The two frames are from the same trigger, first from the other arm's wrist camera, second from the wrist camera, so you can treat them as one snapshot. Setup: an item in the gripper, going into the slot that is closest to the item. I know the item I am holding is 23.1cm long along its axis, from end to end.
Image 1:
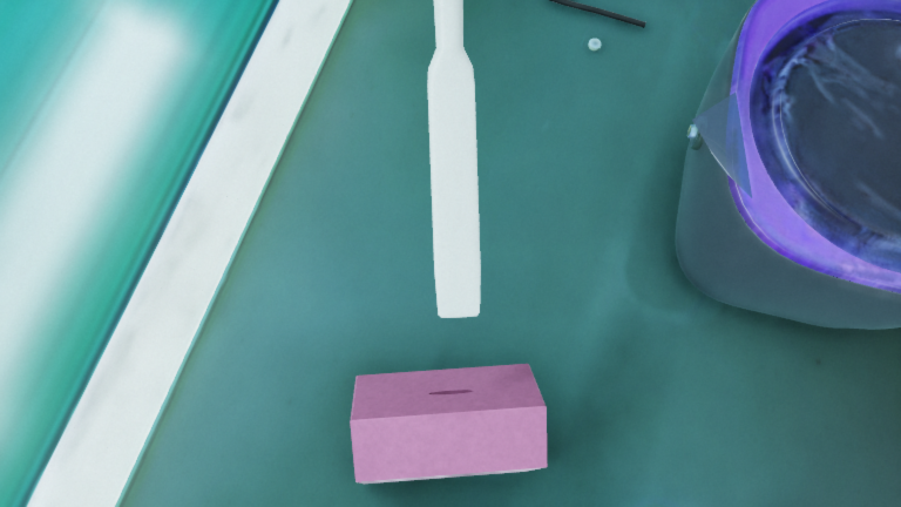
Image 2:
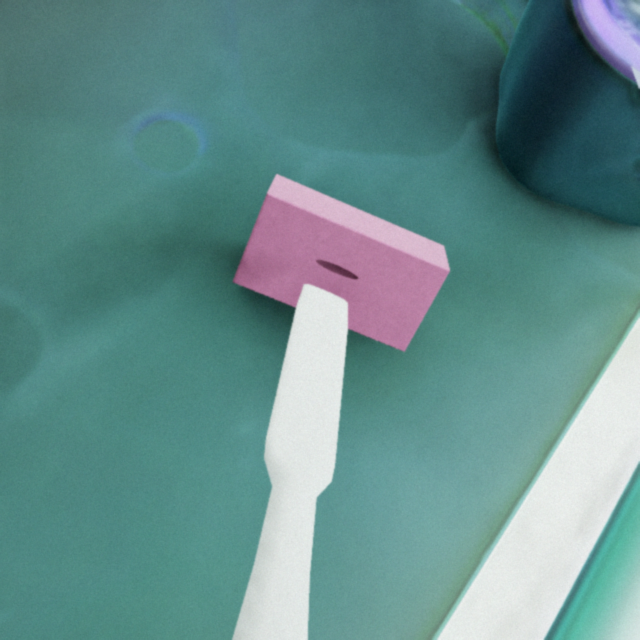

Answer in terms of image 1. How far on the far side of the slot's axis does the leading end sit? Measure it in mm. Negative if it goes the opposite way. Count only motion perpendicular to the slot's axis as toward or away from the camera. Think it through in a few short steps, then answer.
Image 1: leading end at (459, 317), slot at (451, 392)
Image 2: leading end at (326, 292), slot at (337, 269)
Let g be the gap along the axis, d the offset away from image 1's camera, and s the offset to the right in image 1
s ≈ 4.7 mm
In image 1 it looks 29.1 mm out along the axis: 0.89 g + 0.45 d = 29.1
In image 2 it looks 8.2 mm out along the axis: 0.4 g + 0.86 d - 0.31 s = 8.2
Solving: g = 35.3 mm, d = -5.2 mm
So: -5.2

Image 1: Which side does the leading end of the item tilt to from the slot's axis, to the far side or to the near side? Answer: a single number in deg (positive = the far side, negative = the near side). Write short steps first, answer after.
If it were straight, the item would be seen about 69° from end-on
It's seen about 67° from end-on
Its rear end leans 69 - 67 = 2° to the near side, so its leading end points to the far side
So: 2

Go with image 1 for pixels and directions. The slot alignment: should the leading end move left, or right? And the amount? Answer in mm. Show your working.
Leading end at (459, 317), slot at (451, 392)
Gap along the axis ≈ 35.2 mm
Pushed straight in, it lands at (462, 397)
Its miss has a component of 11.4 px right
Scale that way ≈ 2.42 px/mm
Offset = 11.4 / 2.42 = 4.7 mm
So: Left, 4.7 mm

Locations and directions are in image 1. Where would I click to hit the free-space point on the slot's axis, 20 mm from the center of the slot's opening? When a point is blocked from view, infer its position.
(448, 347)

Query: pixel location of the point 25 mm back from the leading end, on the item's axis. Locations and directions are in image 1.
(456, 257)

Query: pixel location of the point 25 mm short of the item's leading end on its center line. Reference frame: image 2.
(321, 324)

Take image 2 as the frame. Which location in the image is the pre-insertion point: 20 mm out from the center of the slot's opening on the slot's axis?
(334, 290)

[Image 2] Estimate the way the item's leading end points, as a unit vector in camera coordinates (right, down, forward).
[0.07, -0.44, 0.89]

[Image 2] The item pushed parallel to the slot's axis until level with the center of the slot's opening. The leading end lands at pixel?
(332, 254)

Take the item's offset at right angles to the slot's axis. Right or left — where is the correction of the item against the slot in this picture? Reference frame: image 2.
Right
